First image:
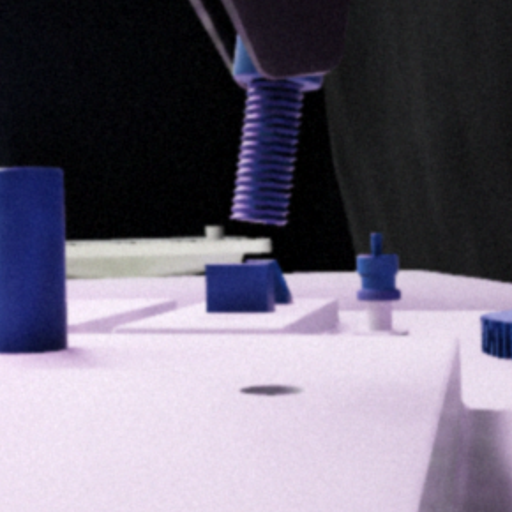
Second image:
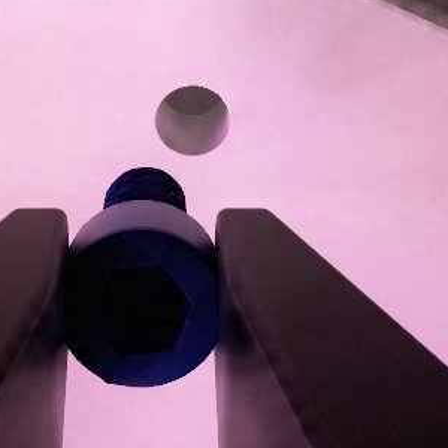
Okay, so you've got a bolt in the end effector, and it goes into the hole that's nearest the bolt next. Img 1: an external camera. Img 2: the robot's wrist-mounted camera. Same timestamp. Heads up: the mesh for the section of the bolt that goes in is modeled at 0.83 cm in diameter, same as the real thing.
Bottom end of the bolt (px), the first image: (258, 221)
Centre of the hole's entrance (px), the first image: (272, 389)
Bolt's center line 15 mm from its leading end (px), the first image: (272, 119)
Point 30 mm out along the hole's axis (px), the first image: (265, 174)
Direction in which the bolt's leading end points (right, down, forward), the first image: [-0.14, 0.99, -0.02]
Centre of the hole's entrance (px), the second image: (193, 121)
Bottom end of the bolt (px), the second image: (145, 204)
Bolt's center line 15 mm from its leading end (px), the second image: (141, 251)
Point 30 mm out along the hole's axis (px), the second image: (195, 232)
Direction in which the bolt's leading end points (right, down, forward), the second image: [-0.04, -0.22, 0.97]
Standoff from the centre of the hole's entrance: 23.5 mm
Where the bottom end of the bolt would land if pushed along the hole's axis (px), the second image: (152, 122)
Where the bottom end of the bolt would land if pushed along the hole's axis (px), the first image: (263, 384)

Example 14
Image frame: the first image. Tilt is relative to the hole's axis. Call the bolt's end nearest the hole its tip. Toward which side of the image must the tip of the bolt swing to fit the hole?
Right

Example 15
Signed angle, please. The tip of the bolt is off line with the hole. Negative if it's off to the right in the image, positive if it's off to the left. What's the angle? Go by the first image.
10°

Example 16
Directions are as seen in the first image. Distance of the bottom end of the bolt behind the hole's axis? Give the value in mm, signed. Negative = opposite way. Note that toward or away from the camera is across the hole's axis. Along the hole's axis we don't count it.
4.8
